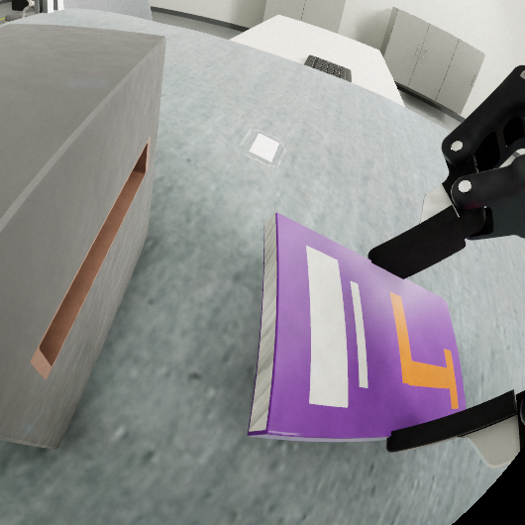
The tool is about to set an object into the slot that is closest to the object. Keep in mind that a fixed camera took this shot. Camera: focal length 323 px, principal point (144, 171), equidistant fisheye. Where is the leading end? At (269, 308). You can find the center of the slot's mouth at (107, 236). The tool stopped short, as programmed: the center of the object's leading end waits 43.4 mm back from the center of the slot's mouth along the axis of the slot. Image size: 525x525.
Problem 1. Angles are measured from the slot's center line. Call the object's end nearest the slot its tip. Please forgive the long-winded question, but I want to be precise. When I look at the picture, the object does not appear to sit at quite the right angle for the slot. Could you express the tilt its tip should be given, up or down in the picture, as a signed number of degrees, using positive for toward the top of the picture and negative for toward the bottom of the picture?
-8°
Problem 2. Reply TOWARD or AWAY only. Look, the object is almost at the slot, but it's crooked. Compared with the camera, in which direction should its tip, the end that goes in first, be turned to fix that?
AWAY
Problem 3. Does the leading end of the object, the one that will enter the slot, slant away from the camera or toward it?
toward
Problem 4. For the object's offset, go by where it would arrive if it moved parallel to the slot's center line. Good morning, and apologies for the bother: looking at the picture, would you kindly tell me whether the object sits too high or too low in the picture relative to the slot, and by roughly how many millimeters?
Too low, by 7.6 mm
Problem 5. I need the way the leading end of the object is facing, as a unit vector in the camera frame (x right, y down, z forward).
[-0.90, -0.43, -0.04]
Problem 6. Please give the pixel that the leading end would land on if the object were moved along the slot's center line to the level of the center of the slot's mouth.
(99, 265)
